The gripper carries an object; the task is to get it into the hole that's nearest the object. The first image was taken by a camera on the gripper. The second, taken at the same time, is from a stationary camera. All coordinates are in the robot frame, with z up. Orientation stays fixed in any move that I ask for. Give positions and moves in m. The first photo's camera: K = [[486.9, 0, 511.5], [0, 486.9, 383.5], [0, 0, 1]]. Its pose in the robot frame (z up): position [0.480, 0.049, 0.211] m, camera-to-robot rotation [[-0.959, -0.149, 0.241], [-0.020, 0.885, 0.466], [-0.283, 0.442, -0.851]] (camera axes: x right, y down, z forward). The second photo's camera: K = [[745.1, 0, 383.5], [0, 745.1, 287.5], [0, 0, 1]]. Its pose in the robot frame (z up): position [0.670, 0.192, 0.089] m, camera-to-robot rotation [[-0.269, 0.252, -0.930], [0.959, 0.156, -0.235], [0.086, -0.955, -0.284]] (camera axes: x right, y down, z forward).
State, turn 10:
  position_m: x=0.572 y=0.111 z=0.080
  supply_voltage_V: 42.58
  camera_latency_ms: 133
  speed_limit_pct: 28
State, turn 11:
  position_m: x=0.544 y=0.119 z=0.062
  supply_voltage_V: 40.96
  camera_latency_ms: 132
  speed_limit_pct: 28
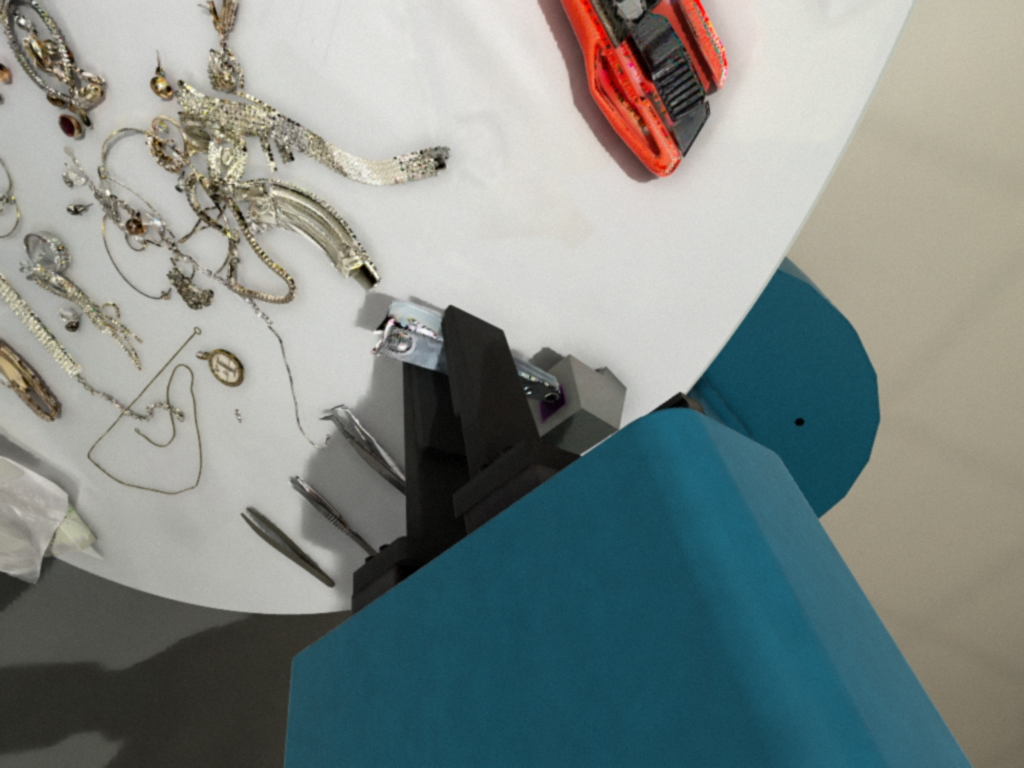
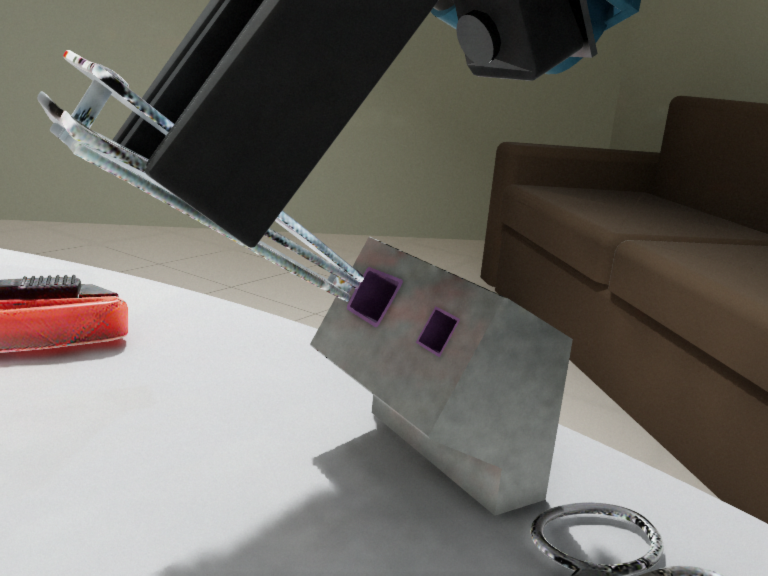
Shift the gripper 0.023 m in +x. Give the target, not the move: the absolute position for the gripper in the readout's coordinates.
x=0.567 y=0.119 z=0.062

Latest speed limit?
28%

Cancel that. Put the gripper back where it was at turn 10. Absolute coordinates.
x=0.572 y=0.111 z=0.080

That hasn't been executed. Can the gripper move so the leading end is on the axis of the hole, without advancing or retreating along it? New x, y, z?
x=0.547 y=0.123 z=0.063
